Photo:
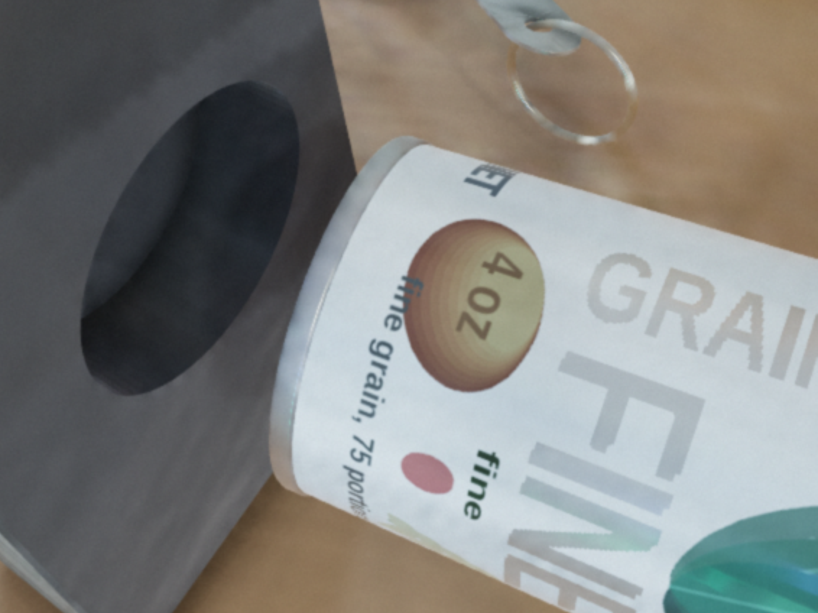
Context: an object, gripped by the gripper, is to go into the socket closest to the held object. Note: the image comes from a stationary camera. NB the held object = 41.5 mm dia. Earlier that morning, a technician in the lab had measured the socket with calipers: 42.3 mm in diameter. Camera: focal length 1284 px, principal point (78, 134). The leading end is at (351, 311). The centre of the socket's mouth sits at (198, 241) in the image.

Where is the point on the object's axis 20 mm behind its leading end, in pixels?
(529, 377)
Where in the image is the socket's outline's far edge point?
(262, 276)
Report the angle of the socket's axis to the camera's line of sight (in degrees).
62
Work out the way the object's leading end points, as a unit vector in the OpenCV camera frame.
[-0.83, -0.28, 0.48]
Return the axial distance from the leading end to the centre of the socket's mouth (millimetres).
21.6
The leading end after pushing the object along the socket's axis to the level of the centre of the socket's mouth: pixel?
(199, 229)
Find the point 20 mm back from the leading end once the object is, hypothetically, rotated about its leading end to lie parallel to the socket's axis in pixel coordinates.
(515, 400)
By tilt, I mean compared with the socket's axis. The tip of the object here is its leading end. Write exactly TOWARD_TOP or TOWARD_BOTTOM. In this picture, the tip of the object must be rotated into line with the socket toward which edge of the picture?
TOWARD_TOP
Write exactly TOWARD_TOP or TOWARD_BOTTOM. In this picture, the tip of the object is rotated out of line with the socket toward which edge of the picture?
TOWARD_BOTTOM
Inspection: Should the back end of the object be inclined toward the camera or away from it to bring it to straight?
The back end should be inclined 5° toward the camera.
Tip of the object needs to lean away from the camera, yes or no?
Yes
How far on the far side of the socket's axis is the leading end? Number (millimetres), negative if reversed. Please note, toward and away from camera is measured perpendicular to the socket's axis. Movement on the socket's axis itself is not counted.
-1.1
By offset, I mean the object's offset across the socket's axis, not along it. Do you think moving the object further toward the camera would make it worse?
Yes
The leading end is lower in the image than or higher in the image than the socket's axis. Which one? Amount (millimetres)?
1.4 mm higher
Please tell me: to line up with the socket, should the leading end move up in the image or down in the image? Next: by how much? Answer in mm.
1.4 mm down
